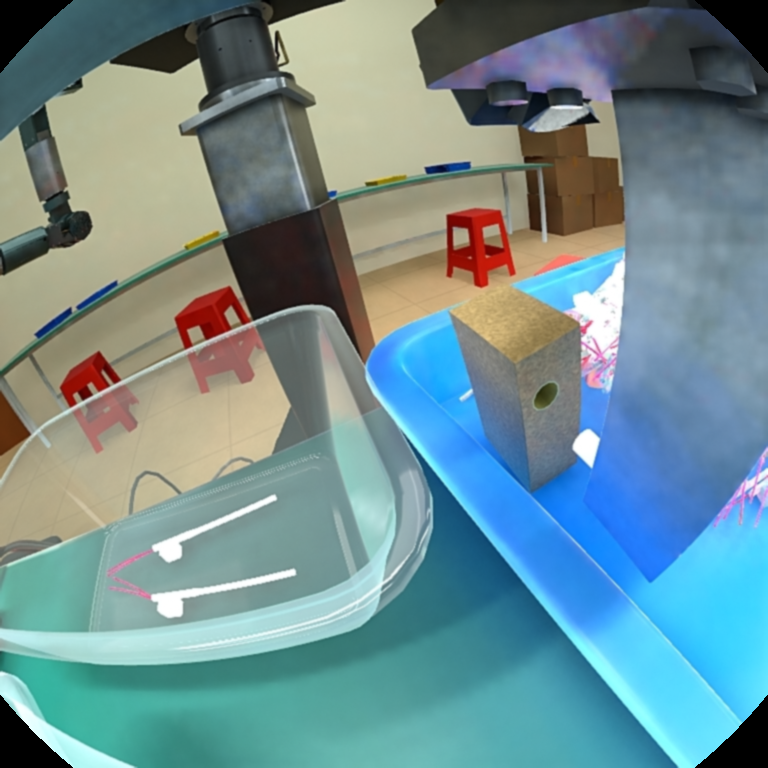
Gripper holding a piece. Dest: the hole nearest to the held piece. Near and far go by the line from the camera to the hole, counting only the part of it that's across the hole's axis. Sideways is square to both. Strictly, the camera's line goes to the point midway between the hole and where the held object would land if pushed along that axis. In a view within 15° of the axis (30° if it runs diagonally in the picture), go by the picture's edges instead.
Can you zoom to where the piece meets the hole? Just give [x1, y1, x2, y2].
[490, 380, 610, 500]
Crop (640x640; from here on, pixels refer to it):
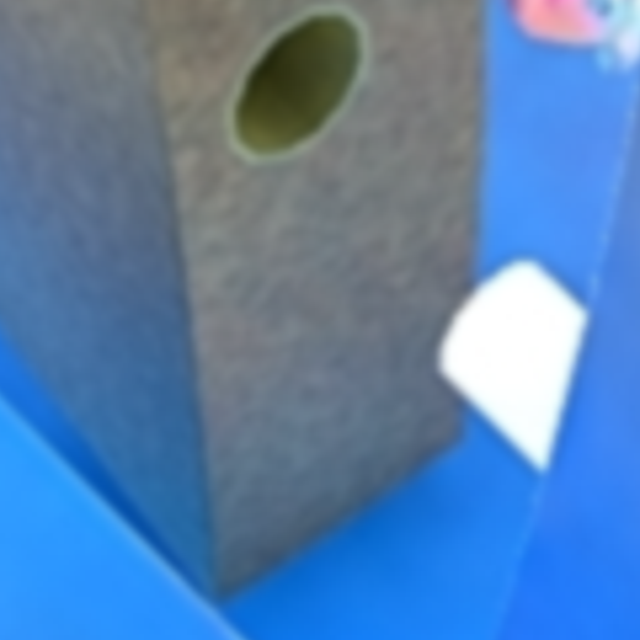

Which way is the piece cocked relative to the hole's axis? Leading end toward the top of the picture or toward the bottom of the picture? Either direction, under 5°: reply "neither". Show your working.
Leading end at (491, 320)
10 mm back along its center line: (639, 462)
If it were straight, that would be at (636, 465)
The difference has a component of 3.9 px toward the top of the picture
At about 24.02 px/mm, that's 3.9 / 24.02 = 0.2 mm
Its back end leans asin(0.2 / 10) = 1° that way, so its leading end points toward the bottom of the picture
Answer: neither

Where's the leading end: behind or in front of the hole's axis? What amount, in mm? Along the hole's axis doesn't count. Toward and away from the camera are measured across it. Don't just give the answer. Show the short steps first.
Leading end at (491, 320), hole at (299, 85)
Gap along the axis ≈ 15.0 mm
Pushed straight in, it lands at (296, 133)
Its miss has a component of 28.4 px away from the viewer
Scale that way ≈ 11.3 px/mm
Offset = 28.4 / 11.3 = 2.5 mm
Answer: Behind, 2.5 mm

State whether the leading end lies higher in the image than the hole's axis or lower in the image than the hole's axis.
Lower

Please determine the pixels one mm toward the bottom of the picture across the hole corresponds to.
20.6

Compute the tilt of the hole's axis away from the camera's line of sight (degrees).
55°

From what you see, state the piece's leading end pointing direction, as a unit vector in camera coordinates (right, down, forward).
[-0.30, -0.50, 0.81]
